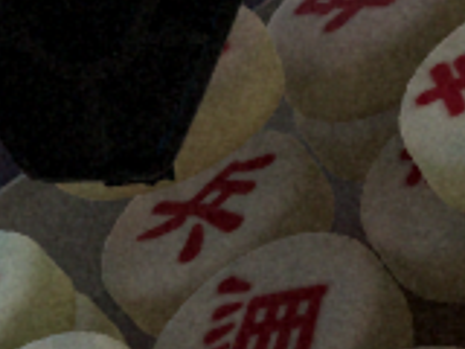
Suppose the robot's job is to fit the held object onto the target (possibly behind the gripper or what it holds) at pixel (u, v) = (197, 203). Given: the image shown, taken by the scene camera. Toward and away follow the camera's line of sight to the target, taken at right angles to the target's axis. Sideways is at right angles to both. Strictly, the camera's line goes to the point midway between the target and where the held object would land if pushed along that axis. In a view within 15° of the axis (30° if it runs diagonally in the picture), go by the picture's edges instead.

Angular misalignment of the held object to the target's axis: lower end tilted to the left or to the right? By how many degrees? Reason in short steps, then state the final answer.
Lower end at (174, 128)
10 mm back along its center line: (134, 52)
If it were straight, that would be at (120, 59)
The difference has a component of 15.2 px to the right
At about 9.96 px/mm, that's 15.2 / 9.96 = 1.5 mm
Its back end leans asin(1.5 / 10) = 9° that way, so its lower end points to the left
=> 9 degrees left
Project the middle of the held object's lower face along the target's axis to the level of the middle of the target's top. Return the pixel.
(223, 190)
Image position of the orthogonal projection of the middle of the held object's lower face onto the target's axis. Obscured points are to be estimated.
(148, 142)
